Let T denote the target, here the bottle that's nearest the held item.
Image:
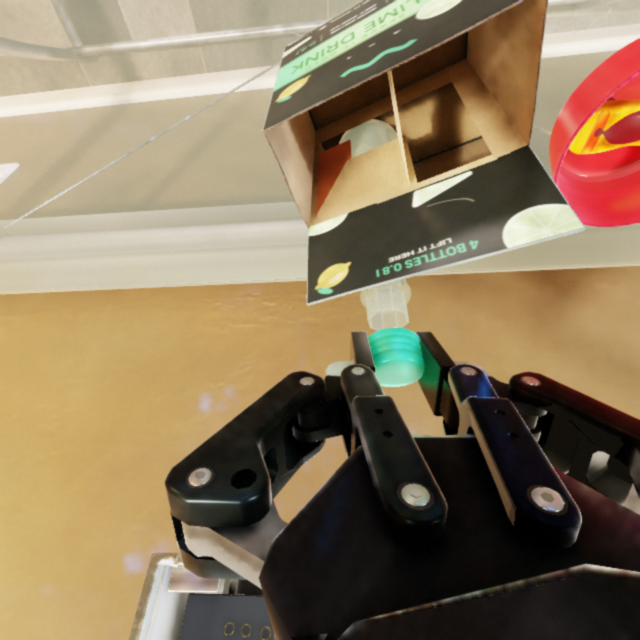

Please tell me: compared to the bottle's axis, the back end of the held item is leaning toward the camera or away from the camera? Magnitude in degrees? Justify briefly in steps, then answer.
If it were straight, the held item would be seen about 57° from end-on
It's seen about 57° from end-on
Its back end leans 57 - 57 = 0°
So: 0 degrees
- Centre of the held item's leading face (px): (391, 342)
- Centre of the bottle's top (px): (388, 320)
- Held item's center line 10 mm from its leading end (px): (394, 361)
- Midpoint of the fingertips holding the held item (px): (390, 349)
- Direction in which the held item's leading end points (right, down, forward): [0.00, -0.79, 0.61]
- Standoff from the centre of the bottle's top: 11.9 mm
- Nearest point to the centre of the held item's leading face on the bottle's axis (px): (390, 341)
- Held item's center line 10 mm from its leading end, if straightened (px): (393, 361)
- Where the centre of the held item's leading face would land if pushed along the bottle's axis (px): (388, 322)
